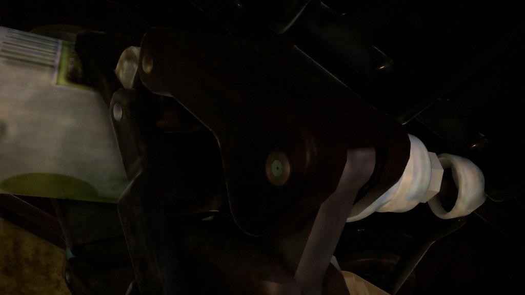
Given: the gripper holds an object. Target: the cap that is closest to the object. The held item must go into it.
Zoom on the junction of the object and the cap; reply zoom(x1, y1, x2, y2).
zoom(380, 120, 510, 250)
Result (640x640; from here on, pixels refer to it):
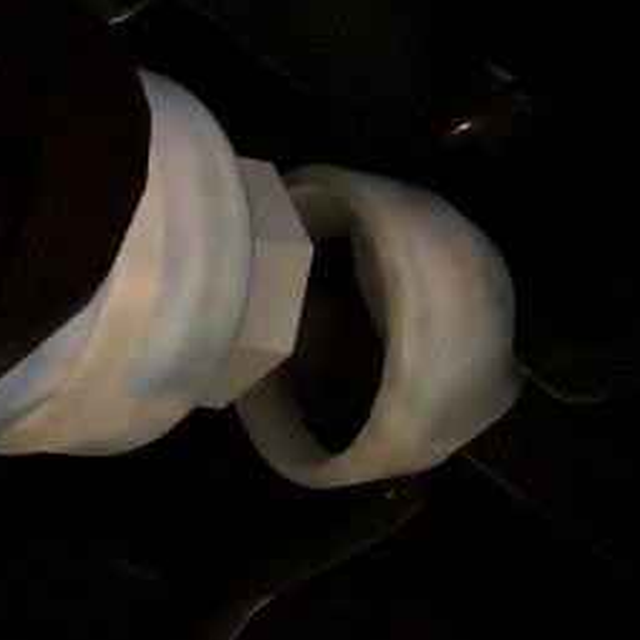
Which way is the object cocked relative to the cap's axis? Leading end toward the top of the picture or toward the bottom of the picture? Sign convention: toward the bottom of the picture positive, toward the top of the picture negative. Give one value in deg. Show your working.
Leading end at [210, 277]
10 mm back along its center line: [133, 265]
If it were straight, that would be at [116, 273]
The difference has a component of 8.8 px toward the top of the picture
At about 10.24 px/mm, that's 8.8 / 10.24 = 0.9 mm
Its tail end leans asin(0.9 / 10) = 5° that way, so its leading end points toward the bottom of the picture
Answer: 5
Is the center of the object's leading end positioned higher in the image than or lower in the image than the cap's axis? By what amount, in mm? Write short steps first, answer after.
Leading end at [210, 277], cap at [303, 324]
Gap along the axis ≈ 8.5 mm
Pushed straight in, it lands at [288, 279]
Its miss has a component of 44.0 px toward the top of the picture
Scale that way ≈ 10.1 px/mm
Offset = 44.0 / 10.1 = 4.4 mm
Answer: 4.4 mm higher
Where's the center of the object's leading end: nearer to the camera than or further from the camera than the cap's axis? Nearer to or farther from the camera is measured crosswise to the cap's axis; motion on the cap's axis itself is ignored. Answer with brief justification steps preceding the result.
Leading end at [210, 277], cap at [303, 324]
Gap along the axis ≈ 8.5 mm
Pushed straight in, it lands at [288, 279]
Its miss has a component of 15.5 px further from the camera
Scale that way ≈ 5.65 px/mm
Offset = 15.5 / 5.65 = 2.7 mm
Answer: further
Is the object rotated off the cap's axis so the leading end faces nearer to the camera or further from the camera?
further
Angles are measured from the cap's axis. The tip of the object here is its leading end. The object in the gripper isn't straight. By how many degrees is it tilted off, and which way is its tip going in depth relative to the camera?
15°, tip away from the camera
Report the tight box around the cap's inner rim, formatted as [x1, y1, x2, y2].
[229, 184, 387, 464]
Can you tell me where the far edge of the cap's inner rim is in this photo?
[229, 320]
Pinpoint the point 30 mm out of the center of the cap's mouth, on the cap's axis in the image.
[19, 315]
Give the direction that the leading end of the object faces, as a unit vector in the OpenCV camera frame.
[0.89, 0.14, 0.43]
